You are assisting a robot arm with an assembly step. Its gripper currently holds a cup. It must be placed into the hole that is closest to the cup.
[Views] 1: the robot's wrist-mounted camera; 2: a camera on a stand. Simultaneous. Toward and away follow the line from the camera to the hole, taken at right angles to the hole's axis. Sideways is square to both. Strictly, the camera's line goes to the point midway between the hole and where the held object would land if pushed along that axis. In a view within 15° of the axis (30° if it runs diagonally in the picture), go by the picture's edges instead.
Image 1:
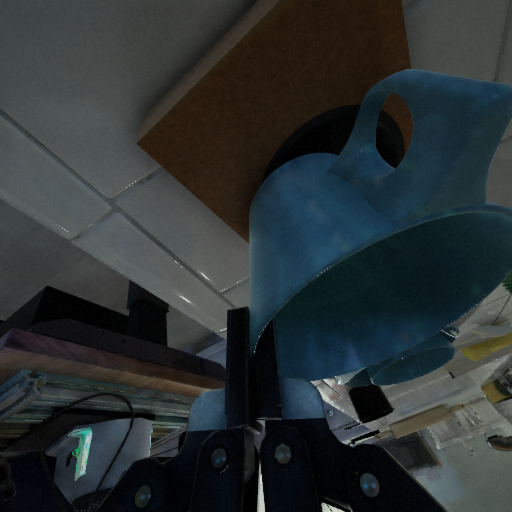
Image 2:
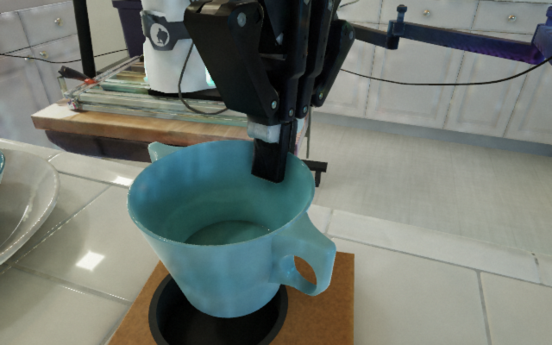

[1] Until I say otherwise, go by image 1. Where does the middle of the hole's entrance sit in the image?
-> [332, 190]

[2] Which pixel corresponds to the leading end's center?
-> [303, 207]

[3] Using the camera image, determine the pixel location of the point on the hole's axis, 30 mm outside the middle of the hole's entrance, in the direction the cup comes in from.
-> [362, 223]

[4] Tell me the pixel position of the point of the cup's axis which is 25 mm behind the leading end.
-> [323, 236]

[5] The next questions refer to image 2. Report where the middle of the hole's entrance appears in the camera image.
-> [219, 300]

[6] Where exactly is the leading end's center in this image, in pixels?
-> [233, 277]

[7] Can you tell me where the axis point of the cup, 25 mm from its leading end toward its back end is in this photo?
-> [230, 248]

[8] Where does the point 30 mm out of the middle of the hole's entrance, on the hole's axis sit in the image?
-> [215, 264]

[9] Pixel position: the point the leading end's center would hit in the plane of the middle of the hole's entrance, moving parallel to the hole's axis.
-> [233, 278]

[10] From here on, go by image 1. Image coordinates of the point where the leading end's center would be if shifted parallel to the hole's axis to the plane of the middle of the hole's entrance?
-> [302, 206]

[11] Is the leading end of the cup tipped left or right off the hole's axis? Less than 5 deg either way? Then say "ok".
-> ok

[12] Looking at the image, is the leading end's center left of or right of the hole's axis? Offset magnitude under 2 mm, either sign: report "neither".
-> Left

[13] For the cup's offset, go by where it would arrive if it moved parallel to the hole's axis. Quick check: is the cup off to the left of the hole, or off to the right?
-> It's off to the left.

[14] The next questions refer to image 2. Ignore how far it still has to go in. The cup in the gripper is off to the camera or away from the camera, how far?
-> Away from the camera, 15.1 mm.

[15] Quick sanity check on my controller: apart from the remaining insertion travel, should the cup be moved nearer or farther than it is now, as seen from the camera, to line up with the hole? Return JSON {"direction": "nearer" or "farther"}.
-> {"direction": "nearer"}
